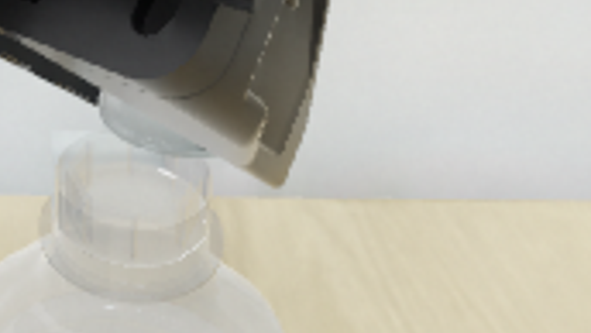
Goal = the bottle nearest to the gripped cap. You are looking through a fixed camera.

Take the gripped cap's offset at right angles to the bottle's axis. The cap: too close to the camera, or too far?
Too far
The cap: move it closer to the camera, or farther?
Closer
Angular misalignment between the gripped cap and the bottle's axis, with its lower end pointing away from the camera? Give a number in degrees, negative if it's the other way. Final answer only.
-3
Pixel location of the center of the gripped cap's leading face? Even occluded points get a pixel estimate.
[185, 108]
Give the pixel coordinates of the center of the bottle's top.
[134, 172]
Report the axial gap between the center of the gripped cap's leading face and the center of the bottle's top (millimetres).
7 mm
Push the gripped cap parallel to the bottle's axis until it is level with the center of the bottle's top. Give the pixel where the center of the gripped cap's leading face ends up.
[182, 141]
